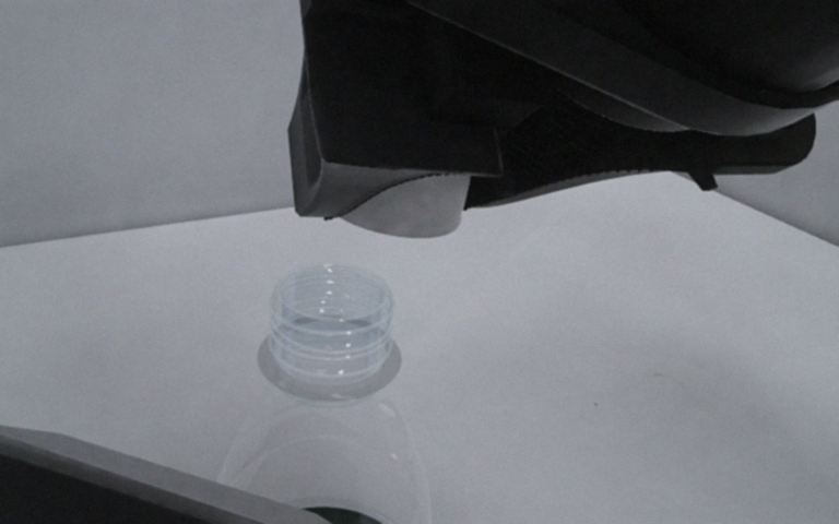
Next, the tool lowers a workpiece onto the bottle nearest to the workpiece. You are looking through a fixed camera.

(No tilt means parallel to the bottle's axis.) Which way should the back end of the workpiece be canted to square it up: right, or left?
It should be canted left.
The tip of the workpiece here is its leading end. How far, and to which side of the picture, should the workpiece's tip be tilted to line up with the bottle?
6° to the right
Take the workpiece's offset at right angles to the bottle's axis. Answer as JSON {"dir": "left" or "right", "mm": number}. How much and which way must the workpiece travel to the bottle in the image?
{"dir": "left", "mm": 11.6}
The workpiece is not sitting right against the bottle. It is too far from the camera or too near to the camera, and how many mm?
Too far from the camera, by 12.2 mm.
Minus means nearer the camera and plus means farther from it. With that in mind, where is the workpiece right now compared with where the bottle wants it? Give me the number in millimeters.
+12.2 mm
